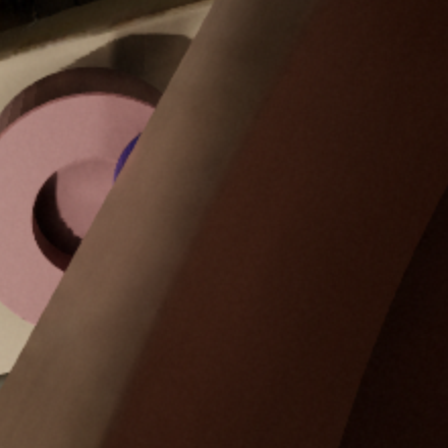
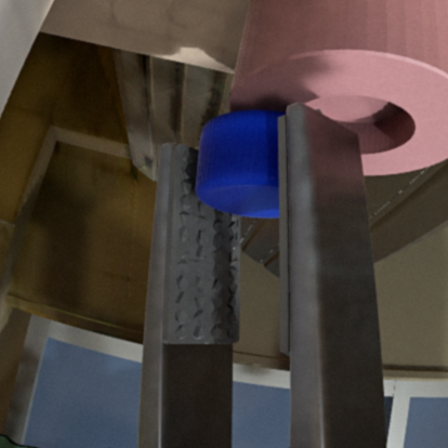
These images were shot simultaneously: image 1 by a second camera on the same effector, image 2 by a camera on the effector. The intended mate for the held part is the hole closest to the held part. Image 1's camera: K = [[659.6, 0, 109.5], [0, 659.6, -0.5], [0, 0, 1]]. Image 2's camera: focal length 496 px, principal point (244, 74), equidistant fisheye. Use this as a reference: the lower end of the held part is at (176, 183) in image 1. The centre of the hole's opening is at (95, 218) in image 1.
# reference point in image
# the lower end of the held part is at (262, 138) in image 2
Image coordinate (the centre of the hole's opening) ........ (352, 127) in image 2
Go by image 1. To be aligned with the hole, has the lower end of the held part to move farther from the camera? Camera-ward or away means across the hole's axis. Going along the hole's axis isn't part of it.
Yes

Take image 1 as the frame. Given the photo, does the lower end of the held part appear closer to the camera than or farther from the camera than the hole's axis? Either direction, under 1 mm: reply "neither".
Closer
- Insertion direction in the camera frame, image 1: [-0.08, -0.10, 0.99]
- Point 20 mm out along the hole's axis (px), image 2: (346, 202)
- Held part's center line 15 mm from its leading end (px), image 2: (259, 194)
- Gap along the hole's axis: 0.55 cm
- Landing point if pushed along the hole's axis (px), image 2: (266, 119)
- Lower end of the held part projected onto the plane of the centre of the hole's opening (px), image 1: (173, 175)
